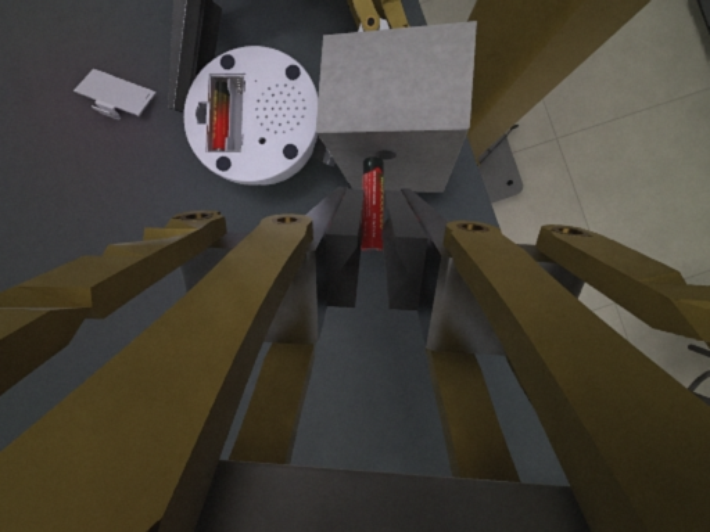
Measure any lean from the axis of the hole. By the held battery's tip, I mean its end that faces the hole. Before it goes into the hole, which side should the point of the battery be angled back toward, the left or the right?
It should be angled back toward the right.
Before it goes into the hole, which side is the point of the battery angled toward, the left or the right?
It's angled toward the left.
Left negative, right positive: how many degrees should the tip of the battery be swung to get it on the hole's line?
3°
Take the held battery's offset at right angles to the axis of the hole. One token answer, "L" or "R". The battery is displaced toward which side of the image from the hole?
L
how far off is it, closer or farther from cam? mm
closer, 7.7 mm
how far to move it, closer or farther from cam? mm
farther, 7.7 mm
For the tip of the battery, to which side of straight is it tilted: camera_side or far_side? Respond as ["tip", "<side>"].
["tip", "far_side"]
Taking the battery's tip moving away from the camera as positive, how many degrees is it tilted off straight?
5°
